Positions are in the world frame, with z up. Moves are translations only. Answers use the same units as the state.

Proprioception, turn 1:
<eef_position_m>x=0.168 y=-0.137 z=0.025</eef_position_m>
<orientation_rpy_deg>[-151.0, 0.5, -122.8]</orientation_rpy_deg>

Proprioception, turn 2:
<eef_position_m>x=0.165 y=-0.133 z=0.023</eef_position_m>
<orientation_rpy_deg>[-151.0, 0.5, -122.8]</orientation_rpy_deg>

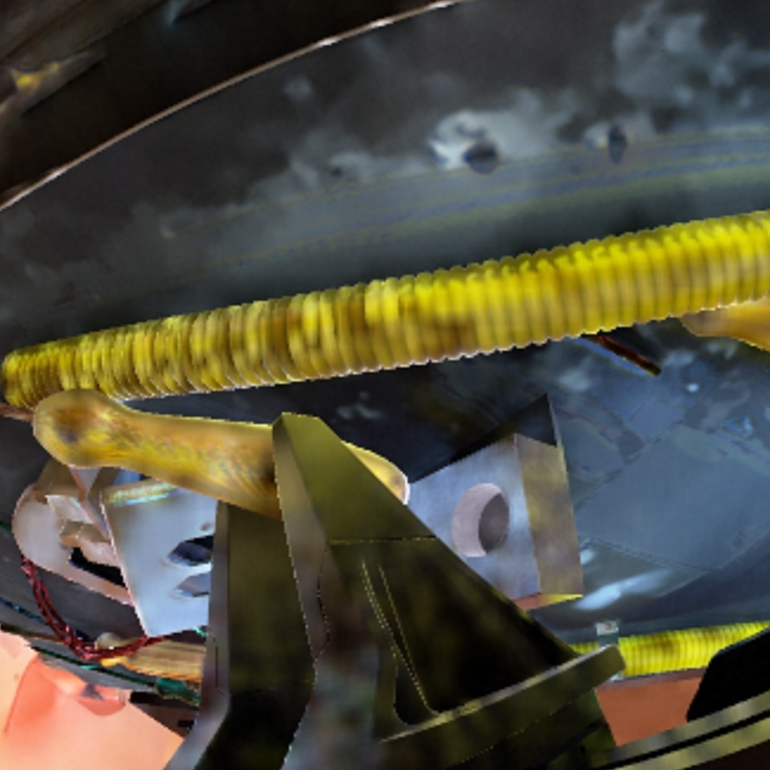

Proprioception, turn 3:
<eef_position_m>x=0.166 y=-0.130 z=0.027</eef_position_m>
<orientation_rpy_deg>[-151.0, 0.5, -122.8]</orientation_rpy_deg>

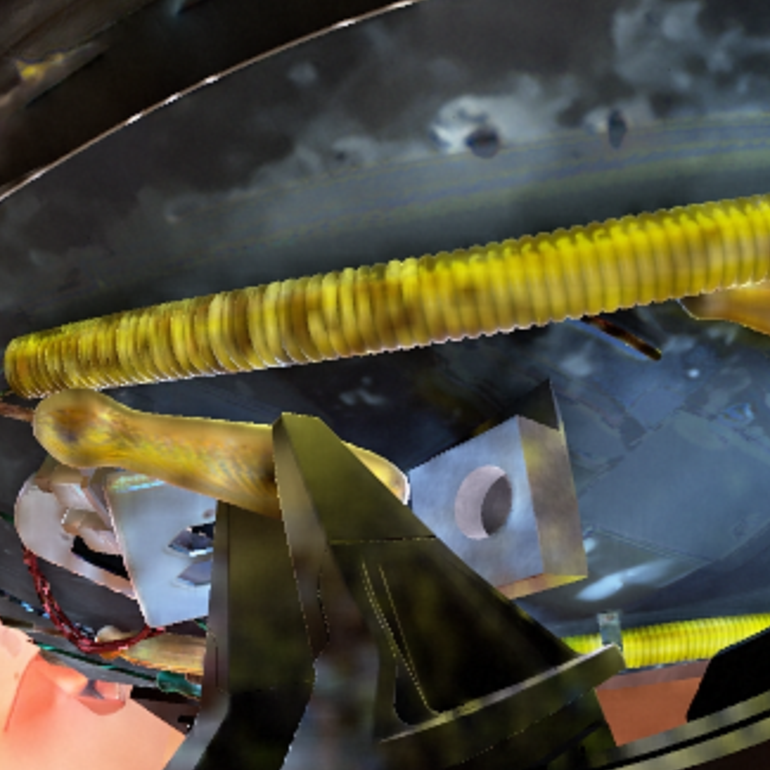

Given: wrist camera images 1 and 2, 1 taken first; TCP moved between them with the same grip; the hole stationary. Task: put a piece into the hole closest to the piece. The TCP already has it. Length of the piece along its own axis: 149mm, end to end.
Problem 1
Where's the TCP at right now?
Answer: x=0.166 y=-0.130 z=0.027
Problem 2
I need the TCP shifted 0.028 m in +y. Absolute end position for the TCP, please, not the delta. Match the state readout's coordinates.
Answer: x=0.166 y=-0.102 z=0.027
